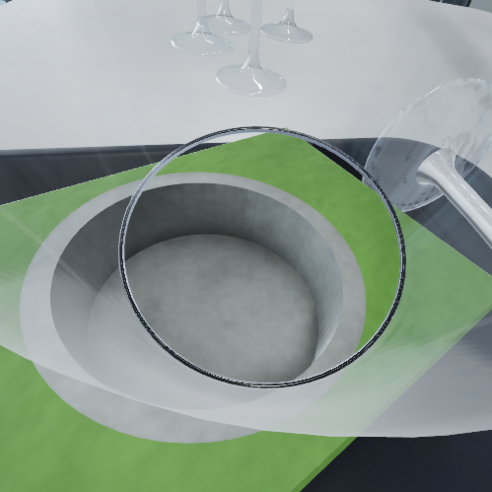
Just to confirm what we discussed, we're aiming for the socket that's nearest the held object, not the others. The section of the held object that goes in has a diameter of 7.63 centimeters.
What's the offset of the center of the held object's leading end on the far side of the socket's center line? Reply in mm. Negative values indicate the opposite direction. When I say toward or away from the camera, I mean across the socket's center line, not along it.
-1.3
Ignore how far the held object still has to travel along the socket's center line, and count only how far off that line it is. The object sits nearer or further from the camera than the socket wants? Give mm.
Nearer, 1.3 mm.
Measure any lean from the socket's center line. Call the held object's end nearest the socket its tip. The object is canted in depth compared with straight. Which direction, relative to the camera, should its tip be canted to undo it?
Toward the camera
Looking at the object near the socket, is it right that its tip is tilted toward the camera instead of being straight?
No
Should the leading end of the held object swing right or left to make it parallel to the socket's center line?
Left
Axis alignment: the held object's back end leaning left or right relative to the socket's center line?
Left
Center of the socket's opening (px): (206, 267)
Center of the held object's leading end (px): (265, 243)
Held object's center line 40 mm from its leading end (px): (296, 73)
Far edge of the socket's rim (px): (216, 183)
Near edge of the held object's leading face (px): (263, 389)
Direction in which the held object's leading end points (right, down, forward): [-0.05, 0.25, 0.97]
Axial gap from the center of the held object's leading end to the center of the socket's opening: 11.9 mm
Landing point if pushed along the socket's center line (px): (259, 274)
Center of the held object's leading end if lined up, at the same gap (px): (204, 235)
